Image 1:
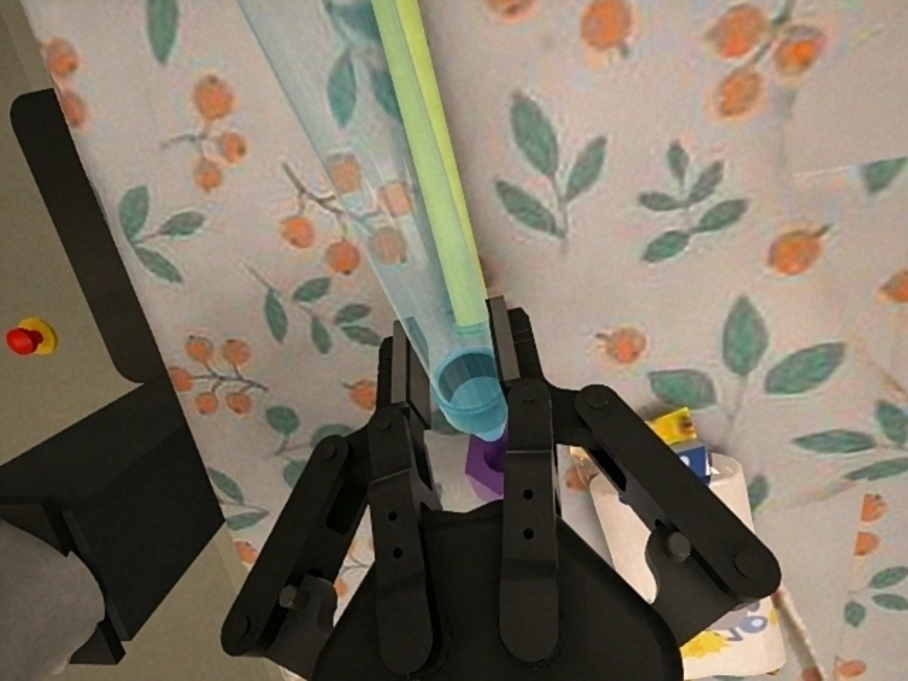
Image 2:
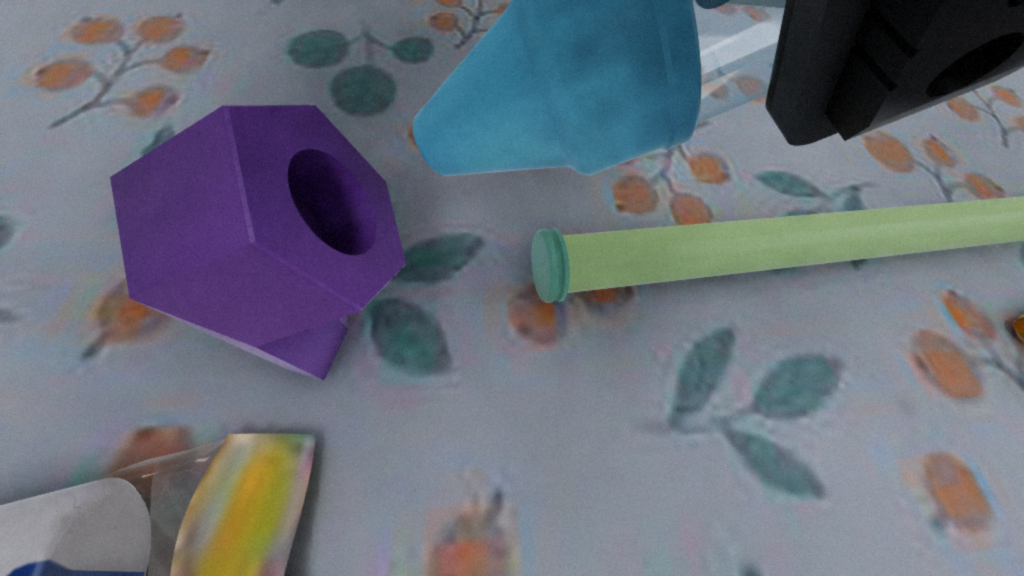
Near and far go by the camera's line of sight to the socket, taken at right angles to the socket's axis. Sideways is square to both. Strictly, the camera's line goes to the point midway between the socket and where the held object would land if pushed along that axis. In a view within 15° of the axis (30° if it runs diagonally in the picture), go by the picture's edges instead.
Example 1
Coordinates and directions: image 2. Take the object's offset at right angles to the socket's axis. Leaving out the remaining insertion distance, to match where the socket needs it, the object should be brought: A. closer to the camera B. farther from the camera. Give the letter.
A

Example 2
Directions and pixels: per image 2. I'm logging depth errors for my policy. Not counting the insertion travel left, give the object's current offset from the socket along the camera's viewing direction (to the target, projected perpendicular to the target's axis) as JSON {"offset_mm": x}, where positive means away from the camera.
{"offset_mm": 1.5}

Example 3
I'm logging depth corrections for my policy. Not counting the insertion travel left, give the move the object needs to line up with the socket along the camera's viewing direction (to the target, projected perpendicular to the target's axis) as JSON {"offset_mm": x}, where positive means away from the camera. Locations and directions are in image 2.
{"offset_mm": -1.5}

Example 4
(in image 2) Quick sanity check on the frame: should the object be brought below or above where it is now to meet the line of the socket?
Below
